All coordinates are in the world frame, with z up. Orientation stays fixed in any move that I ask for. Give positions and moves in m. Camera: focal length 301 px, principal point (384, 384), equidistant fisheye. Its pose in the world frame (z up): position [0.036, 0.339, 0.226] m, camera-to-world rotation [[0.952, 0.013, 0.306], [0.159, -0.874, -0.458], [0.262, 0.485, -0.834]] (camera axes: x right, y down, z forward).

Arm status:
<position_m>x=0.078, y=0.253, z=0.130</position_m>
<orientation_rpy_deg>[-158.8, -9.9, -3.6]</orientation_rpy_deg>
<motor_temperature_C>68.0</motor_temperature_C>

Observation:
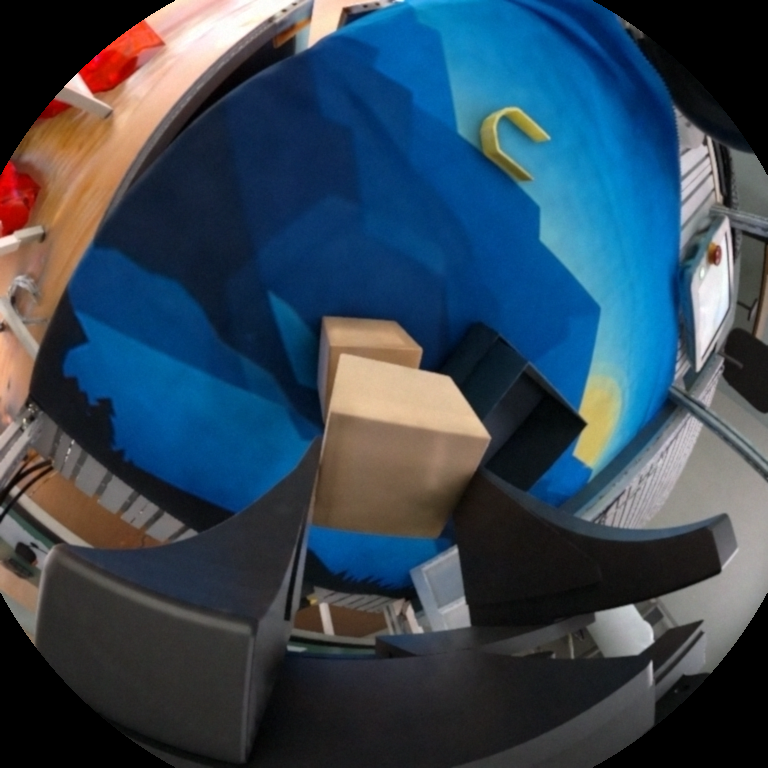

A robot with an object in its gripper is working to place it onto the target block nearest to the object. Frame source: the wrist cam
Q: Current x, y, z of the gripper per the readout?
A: x=0.078, y=0.253, z=0.130

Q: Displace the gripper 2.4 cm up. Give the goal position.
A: x=0.078, y=0.253, z=0.154

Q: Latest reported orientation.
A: [-158.8, -9.9, -3.6]
